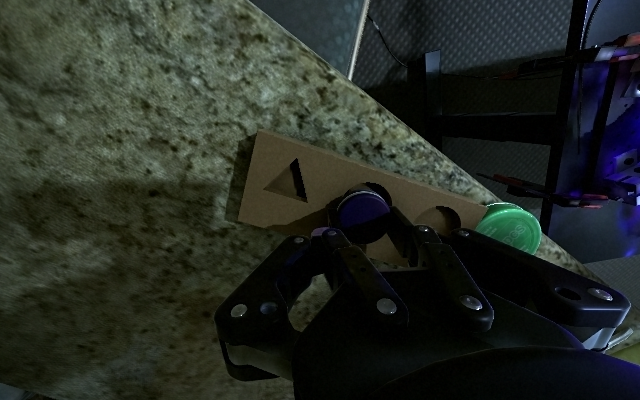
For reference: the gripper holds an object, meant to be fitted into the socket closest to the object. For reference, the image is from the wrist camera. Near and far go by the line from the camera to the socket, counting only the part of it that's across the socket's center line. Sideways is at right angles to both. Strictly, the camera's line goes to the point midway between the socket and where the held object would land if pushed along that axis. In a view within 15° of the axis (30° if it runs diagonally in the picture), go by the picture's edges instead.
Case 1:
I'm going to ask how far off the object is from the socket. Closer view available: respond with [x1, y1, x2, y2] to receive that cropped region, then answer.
[300, 160, 420, 280]
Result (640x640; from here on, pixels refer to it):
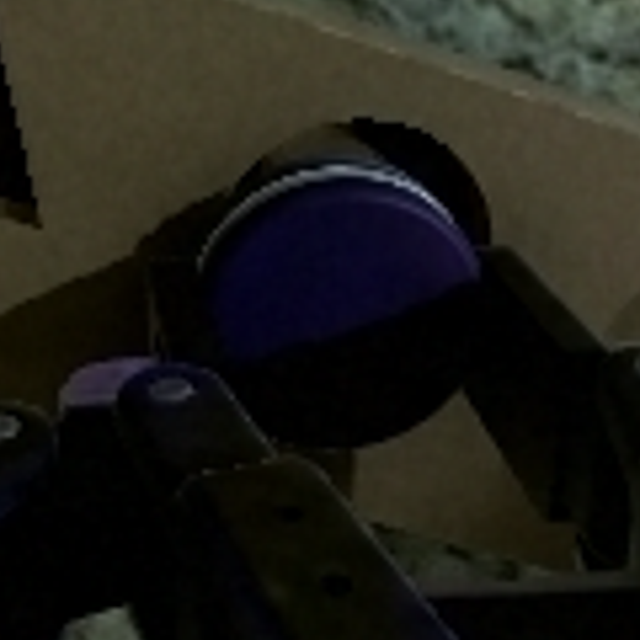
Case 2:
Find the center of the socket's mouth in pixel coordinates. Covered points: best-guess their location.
(351,255)
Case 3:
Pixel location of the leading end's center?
(322,284)
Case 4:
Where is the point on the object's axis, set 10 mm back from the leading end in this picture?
(336,313)
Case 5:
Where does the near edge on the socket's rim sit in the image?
(289,138)
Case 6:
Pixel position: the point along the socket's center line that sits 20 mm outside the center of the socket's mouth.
(386,313)
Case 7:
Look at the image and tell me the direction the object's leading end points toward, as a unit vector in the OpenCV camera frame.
[-0.02, -0.34, 0.94]
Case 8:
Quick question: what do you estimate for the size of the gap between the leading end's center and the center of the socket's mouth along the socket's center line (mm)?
1 mm
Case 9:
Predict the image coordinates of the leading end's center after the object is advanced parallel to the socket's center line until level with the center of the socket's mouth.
(321,283)
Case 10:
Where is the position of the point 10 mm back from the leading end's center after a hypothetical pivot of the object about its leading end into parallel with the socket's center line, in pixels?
(336,313)
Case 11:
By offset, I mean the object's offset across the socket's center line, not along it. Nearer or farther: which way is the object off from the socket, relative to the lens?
Farther
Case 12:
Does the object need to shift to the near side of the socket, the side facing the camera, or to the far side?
near
